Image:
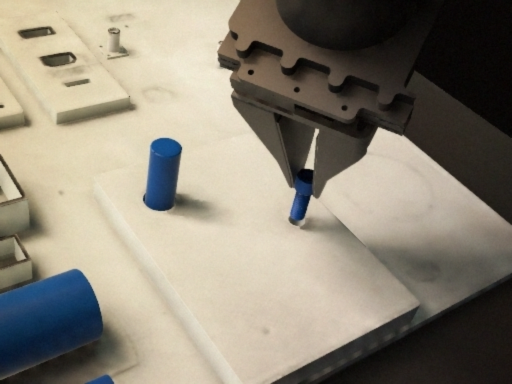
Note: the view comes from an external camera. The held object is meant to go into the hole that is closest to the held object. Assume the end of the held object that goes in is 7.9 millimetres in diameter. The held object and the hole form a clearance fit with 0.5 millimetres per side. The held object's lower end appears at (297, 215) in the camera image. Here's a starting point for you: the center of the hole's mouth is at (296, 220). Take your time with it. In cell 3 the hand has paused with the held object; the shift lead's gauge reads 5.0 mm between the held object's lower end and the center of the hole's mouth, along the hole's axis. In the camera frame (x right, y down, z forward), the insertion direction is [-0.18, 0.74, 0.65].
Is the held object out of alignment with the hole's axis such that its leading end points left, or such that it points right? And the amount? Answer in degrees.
0°
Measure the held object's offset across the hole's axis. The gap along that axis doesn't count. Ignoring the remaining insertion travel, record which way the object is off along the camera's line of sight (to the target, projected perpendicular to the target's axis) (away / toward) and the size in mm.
Toward, 2 mm
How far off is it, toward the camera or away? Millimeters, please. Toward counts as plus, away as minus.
+2 mm
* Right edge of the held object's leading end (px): (304, 217)
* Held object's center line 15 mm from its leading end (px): (303, 194)
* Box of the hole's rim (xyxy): [288, 214, 304, 225]
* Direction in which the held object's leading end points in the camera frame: [-0.17, 0.74, 0.66]
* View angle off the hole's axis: 48°
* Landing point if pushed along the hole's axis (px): (295, 222)
